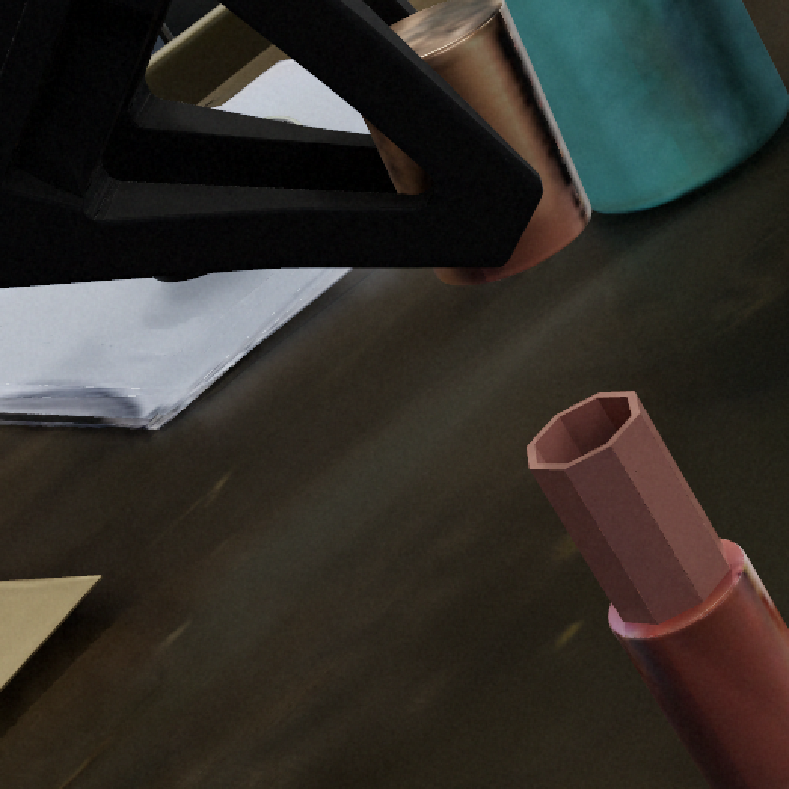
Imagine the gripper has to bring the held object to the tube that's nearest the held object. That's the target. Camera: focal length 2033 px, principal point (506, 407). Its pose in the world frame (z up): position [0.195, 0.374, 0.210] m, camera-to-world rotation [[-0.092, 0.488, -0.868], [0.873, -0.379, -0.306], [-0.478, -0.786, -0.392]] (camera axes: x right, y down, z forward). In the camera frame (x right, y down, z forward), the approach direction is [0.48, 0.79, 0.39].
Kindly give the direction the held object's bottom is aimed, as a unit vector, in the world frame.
[0.00, -0.11, -0.99]

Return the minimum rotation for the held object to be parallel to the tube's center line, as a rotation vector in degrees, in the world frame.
[6, 0, 0]

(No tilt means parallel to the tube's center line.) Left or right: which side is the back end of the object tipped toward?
Right

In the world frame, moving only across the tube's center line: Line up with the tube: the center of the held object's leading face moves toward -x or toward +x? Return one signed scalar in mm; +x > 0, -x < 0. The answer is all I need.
7

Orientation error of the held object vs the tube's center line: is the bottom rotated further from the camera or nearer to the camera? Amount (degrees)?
2 degrees further

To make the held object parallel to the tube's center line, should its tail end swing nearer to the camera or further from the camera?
further

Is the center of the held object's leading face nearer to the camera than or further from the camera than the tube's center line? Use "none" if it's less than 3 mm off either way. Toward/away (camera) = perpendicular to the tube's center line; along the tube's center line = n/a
further
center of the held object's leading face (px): (514, 242)
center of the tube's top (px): (582, 429)
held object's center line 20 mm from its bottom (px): (463, 127)
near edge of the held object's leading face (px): (530, 269)
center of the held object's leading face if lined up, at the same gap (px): (488, 272)
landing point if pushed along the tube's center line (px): (605, 398)
